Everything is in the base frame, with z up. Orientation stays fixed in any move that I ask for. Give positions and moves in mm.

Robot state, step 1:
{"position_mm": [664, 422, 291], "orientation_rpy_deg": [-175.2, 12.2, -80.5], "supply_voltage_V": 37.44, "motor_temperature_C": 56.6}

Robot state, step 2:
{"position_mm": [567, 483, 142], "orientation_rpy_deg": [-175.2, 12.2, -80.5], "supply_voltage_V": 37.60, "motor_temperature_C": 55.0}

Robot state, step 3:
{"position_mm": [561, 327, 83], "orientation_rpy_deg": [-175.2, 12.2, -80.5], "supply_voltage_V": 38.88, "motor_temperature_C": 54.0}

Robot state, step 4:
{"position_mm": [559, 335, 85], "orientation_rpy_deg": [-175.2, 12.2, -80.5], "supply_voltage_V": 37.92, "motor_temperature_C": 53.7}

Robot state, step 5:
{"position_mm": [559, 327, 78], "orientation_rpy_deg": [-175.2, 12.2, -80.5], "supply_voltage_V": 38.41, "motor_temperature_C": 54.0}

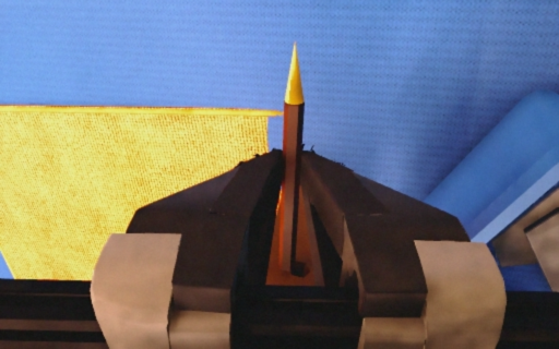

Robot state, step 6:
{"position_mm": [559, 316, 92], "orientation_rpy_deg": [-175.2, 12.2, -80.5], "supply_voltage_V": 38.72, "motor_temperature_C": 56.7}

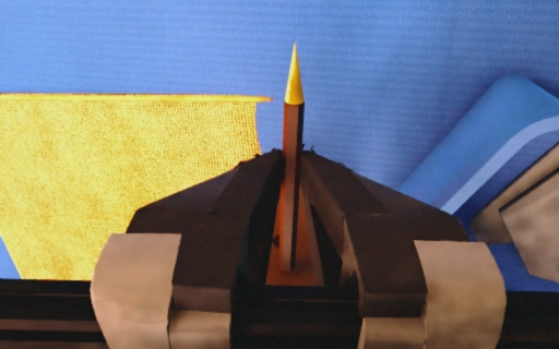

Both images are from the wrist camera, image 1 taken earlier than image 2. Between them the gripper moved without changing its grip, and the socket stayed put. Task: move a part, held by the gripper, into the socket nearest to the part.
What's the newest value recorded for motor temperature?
56.7 C
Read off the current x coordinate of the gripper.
559 mm
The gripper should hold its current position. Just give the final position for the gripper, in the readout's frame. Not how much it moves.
[559, 316, 92]
